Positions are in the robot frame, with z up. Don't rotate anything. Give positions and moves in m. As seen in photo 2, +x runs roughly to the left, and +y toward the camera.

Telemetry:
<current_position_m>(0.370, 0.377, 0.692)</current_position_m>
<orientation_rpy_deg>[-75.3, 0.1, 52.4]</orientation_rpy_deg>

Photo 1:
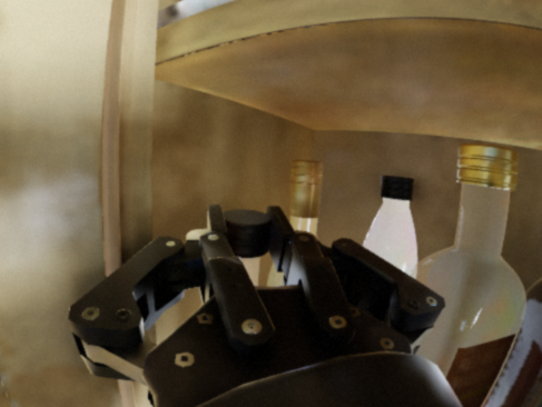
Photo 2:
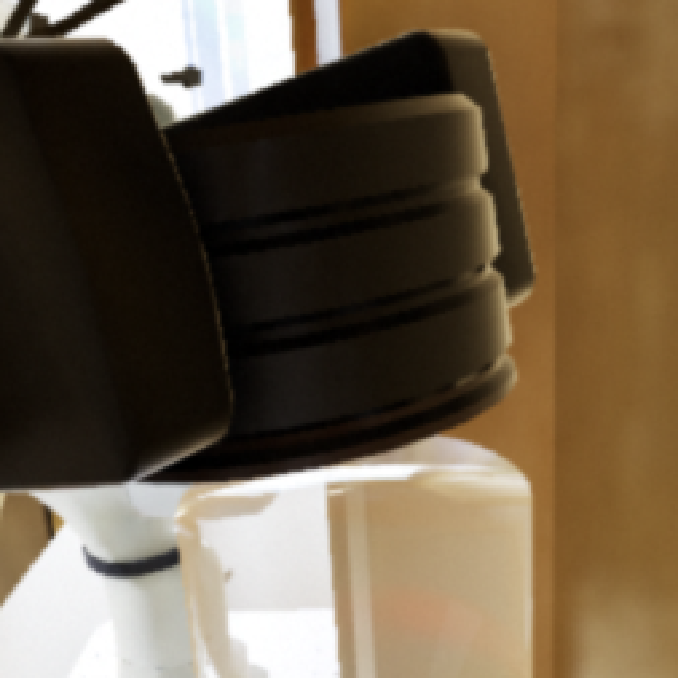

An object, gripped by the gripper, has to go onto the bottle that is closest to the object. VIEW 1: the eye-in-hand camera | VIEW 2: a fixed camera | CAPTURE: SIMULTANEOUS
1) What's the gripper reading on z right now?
0.692
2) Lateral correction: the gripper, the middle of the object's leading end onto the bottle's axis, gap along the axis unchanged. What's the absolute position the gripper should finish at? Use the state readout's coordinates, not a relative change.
(0.367, 0.377, 0.692)
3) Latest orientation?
[-75.3, 0.1, 52.4]
